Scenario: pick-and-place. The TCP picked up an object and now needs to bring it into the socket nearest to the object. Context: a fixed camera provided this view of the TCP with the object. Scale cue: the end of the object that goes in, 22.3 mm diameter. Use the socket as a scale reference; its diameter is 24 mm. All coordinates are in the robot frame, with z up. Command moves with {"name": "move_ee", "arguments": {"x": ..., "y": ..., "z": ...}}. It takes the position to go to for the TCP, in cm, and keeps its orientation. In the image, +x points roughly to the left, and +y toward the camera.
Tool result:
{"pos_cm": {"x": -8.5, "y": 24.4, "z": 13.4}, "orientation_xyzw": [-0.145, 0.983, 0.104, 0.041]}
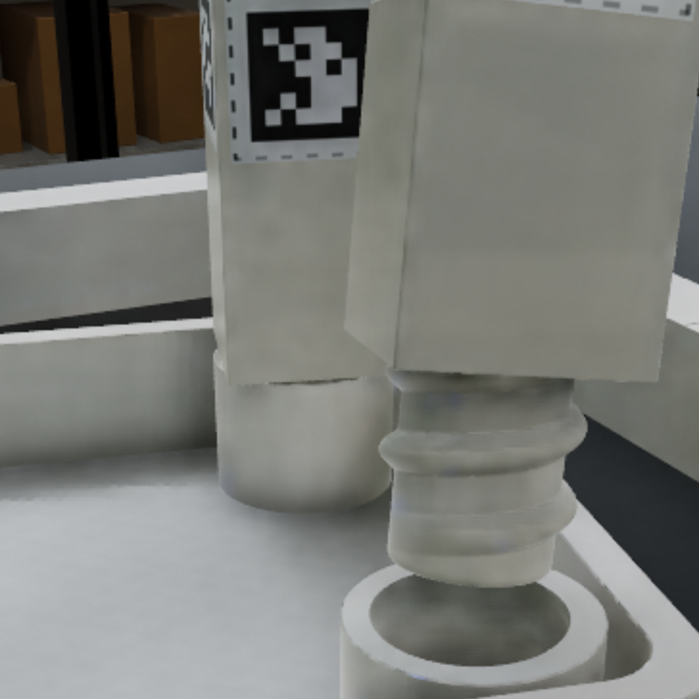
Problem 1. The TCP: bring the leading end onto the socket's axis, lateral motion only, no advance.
{"name": "move_ee", "arguments": {"x": -8.5, "y": 24.6, "z": 13.4}}
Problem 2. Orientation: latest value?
[-0.145, 0.983, 0.104, 0.041]
